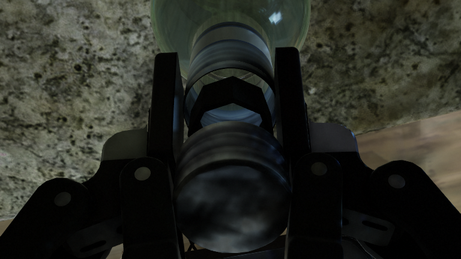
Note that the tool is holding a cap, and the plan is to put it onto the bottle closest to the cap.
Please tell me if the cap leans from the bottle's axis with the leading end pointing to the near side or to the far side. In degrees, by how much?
Near side, 4 degrees

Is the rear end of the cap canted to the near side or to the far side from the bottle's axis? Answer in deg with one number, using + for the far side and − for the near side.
4

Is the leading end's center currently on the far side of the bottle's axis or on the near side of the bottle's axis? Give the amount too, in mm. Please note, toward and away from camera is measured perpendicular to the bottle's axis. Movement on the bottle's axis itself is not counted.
Far side, 3.1 mm
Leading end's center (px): [231, 165]
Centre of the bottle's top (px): [230, 137]
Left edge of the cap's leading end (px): [176, 166]
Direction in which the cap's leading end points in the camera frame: [-0.02, -0.55, 0.83]
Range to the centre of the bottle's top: 15.2 cm
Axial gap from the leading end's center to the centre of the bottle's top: 9.8 mm
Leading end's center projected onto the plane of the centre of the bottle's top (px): [231, 146]
